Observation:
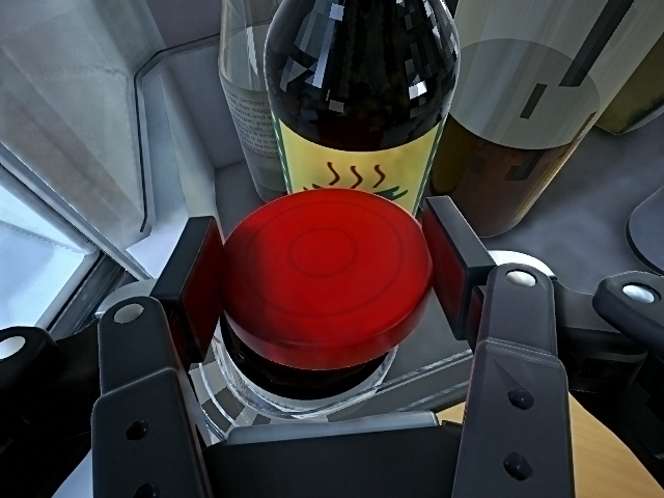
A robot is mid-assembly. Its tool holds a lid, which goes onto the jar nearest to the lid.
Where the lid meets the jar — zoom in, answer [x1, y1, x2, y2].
[180, 120, 500, 440]
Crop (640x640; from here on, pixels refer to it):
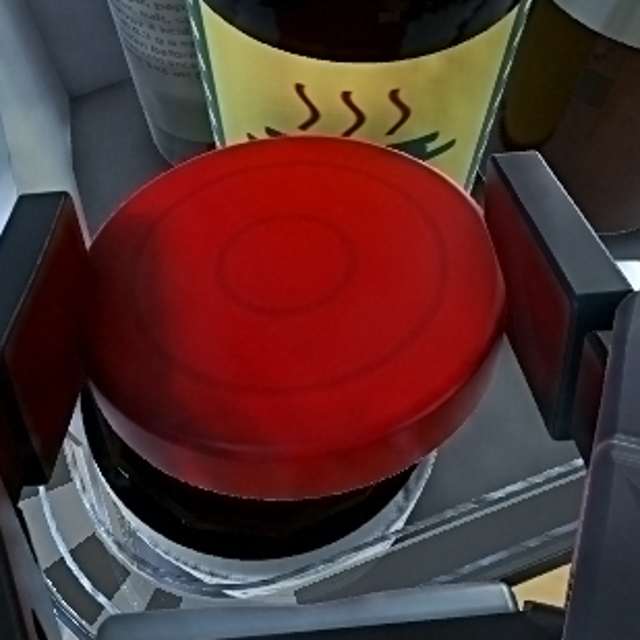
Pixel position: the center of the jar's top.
(255, 354)
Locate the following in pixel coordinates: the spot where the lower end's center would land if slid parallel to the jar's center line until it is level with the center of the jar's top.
(294, 342)
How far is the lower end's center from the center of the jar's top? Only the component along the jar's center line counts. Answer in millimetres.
13 mm
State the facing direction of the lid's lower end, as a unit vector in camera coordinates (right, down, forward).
[0.08, 0.70, 0.71]
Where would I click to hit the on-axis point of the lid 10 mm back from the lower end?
(286, 266)
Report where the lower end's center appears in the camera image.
(292, 311)
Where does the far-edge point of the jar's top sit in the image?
(240, 208)
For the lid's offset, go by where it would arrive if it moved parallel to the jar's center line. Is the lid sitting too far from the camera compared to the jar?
Yes
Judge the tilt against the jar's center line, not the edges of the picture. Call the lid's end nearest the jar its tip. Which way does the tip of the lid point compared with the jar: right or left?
Right
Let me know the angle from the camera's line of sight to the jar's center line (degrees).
20 deg
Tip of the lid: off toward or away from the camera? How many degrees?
Toward, 18°
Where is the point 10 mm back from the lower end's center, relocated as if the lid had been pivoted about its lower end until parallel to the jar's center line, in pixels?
(290, 284)
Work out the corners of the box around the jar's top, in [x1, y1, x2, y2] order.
[88, 211, 423, 529]
